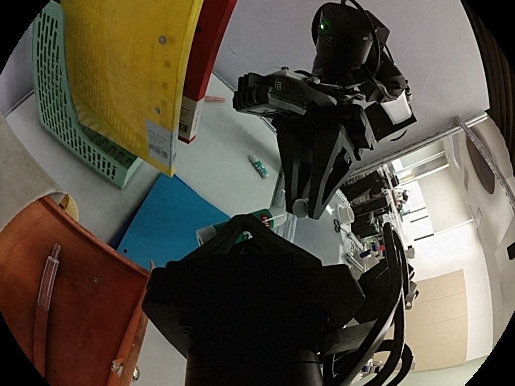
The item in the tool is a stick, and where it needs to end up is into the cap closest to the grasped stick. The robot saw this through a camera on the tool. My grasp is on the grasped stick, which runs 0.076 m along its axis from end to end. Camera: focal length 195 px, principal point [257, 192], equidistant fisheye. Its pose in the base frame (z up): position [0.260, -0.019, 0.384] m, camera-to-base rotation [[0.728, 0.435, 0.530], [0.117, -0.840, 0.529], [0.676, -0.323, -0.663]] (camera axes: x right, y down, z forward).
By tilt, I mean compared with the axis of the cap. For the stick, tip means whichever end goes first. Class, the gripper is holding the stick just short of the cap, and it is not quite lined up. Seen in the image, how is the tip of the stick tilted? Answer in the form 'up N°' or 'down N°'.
up 7°

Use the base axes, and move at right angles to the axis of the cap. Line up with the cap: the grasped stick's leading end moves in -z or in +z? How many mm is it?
+z, 7.8 mm

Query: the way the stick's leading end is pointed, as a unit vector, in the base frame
[0.78, 0.56, 0.29]

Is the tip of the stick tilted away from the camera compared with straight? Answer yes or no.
no

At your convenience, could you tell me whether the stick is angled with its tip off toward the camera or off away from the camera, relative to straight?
Toward

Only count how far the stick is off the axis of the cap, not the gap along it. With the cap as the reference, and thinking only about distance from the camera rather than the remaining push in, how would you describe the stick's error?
Further from the camera than the target

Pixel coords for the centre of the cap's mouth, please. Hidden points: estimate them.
[300, 208]

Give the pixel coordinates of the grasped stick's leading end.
[281, 213]

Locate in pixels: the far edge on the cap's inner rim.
[293, 210]

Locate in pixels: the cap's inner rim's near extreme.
[308, 207]

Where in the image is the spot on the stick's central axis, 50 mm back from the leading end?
[231, 232]

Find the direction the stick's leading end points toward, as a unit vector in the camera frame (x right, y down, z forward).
[0.83, -0.23, 0.51]

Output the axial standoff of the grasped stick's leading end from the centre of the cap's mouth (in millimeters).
20.1 mm

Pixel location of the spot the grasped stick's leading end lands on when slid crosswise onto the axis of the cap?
[287, 211]

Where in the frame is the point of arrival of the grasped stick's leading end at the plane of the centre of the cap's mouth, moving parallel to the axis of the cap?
[294, 211]
